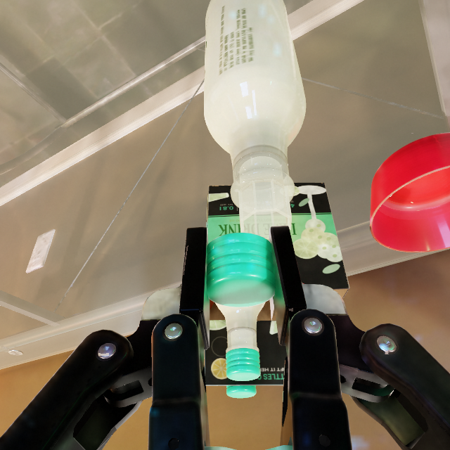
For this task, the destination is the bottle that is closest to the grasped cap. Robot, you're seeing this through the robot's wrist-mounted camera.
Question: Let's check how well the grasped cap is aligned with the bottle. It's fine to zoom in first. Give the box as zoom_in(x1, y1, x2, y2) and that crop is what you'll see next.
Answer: zoom_in(150, 140, 320, 310)
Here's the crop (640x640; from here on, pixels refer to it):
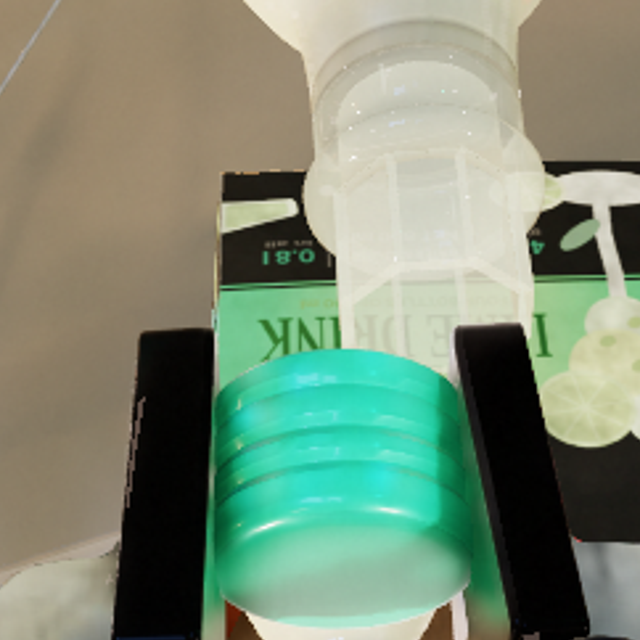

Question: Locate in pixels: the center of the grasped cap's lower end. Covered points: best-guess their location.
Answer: [336, 416]

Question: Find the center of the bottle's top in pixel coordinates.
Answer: [435, 320]

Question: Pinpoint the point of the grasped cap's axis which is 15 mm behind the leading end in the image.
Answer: [341, 554]

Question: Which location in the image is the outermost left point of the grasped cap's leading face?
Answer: [206, 423]

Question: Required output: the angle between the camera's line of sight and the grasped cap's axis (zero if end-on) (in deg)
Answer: 58.5°

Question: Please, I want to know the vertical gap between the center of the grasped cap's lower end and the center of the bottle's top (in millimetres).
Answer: 7.9 mm

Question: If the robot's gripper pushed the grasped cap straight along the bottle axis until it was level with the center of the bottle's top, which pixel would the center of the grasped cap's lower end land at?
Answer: [333, 351]

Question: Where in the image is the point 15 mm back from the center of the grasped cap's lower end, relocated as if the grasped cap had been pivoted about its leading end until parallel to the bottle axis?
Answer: [341, 552]

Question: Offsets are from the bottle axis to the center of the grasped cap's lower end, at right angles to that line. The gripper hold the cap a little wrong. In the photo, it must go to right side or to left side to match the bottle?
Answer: Right side

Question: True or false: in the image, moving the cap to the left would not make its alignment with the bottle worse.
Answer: False

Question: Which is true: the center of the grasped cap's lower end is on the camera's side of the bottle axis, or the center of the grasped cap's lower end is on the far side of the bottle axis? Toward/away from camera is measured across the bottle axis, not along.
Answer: Far side

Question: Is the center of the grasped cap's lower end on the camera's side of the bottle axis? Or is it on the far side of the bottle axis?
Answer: Far side

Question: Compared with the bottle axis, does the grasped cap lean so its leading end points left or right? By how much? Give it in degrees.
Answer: Right, 0.3°
